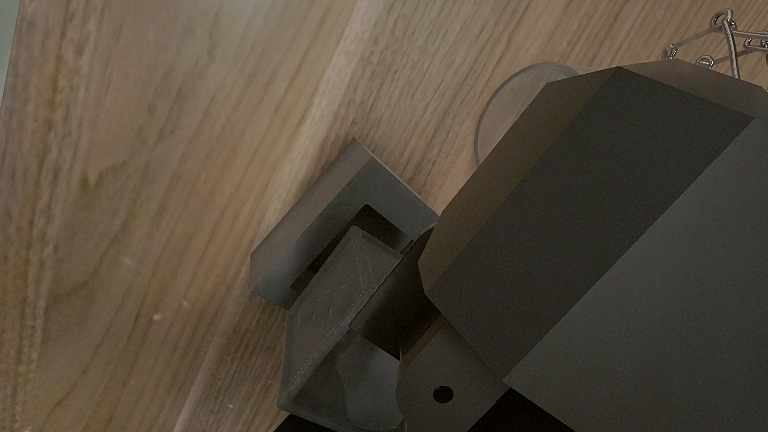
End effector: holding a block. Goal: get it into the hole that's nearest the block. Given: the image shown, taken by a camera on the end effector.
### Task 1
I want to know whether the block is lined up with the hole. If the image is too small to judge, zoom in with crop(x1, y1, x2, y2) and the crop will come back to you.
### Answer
crop(220, 150, 500, 430)
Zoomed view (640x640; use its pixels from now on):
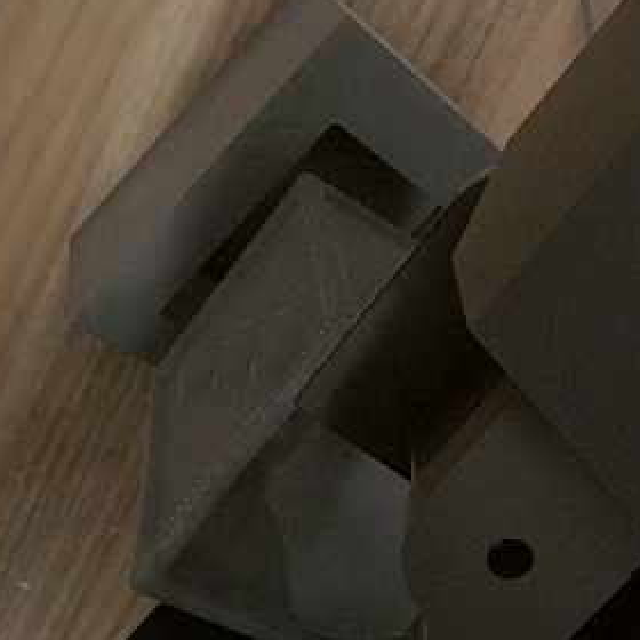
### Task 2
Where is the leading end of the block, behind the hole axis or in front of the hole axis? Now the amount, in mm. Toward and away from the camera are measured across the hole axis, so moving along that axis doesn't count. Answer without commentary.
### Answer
behind, 1.9 mm
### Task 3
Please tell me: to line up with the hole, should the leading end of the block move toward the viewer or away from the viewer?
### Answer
toward
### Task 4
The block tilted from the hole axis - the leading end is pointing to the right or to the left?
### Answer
right
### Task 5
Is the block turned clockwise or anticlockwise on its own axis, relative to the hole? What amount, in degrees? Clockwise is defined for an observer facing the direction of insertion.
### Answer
anticlockwise, 6 degrees
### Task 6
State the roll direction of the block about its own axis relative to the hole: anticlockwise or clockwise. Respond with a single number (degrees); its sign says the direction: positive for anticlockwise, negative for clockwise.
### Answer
+6
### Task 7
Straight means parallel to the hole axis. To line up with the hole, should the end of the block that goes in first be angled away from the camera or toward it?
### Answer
toward
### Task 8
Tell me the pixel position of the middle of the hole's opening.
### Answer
(338, 281)
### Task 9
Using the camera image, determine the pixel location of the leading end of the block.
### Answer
(334, 334)
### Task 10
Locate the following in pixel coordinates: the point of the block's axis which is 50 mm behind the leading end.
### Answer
(376, 509)
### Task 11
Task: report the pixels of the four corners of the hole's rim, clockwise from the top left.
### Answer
(334, 120), (499, 252), (341, 414), (156, 314)
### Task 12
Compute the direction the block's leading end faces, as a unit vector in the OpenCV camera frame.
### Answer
[-0.18, -0.35, 0.92]
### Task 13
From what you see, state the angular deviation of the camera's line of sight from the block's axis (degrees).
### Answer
34 degrees
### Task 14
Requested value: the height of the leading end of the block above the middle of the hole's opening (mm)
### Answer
13.4 mm
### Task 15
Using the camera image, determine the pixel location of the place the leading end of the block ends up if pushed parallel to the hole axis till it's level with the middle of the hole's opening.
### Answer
(318, 298)
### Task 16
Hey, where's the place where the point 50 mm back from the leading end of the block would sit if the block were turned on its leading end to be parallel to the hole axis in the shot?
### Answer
(415, 525)
